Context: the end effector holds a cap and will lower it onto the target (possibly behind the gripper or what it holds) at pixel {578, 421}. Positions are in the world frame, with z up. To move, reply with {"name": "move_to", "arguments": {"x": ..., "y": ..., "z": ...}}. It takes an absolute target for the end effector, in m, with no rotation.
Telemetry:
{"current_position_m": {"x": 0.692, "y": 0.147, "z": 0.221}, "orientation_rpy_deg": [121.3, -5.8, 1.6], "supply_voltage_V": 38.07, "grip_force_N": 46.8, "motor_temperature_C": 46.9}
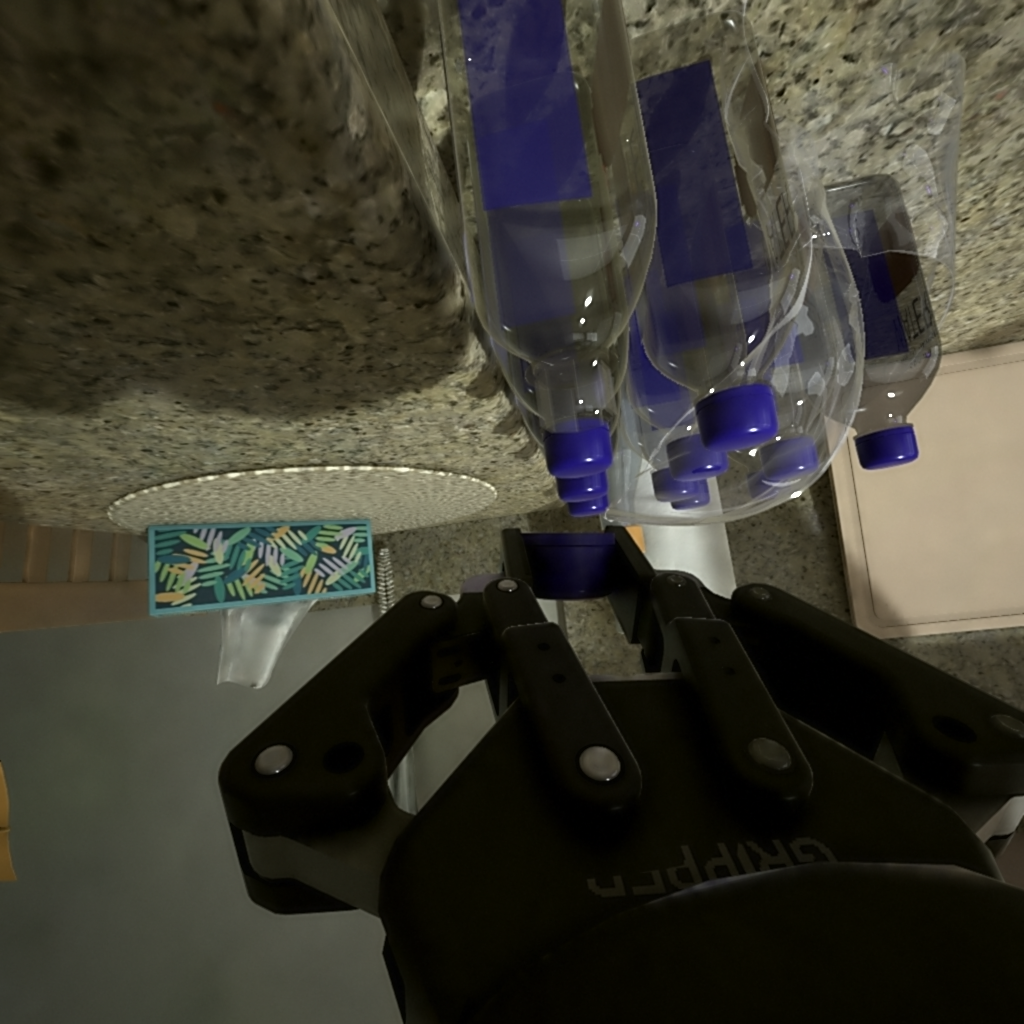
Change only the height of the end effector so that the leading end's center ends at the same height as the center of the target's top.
{"name": "move_to", "arguments": {"x": 0.692, "y": 0.147, "z": 0.184}}
